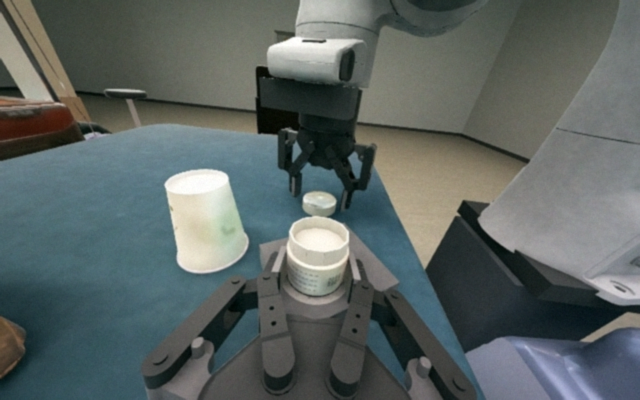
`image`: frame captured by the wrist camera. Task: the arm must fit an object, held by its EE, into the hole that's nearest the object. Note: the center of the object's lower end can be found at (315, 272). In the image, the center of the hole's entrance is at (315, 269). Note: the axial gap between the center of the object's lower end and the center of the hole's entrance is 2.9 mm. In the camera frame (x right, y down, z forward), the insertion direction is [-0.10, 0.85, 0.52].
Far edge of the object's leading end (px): (317, 254)
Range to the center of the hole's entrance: 19.1 cm
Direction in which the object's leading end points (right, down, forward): [-0.09, 0.90, 0.43]
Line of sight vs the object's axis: 44 degrees
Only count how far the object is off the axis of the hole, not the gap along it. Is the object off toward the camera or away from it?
toward
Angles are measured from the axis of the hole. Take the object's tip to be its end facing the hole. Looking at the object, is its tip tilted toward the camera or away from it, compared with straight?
toward
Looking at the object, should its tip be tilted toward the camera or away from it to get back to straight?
away
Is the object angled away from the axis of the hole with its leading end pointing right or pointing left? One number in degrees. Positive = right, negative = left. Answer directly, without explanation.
1
